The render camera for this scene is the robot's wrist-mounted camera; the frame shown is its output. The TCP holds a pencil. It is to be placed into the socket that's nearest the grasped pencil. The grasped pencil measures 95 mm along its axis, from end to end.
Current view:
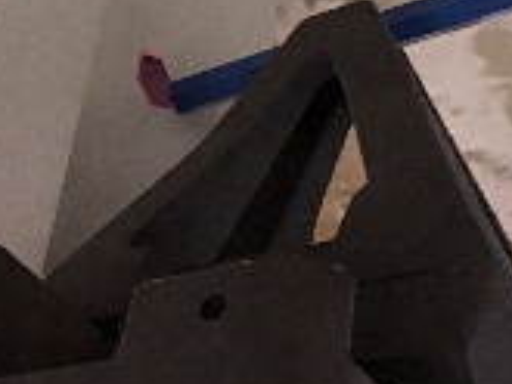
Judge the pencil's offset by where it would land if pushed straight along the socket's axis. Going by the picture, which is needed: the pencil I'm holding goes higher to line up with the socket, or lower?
higher
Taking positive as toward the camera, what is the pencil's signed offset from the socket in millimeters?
-3 mm
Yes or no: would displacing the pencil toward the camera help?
Yes
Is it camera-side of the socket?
No.
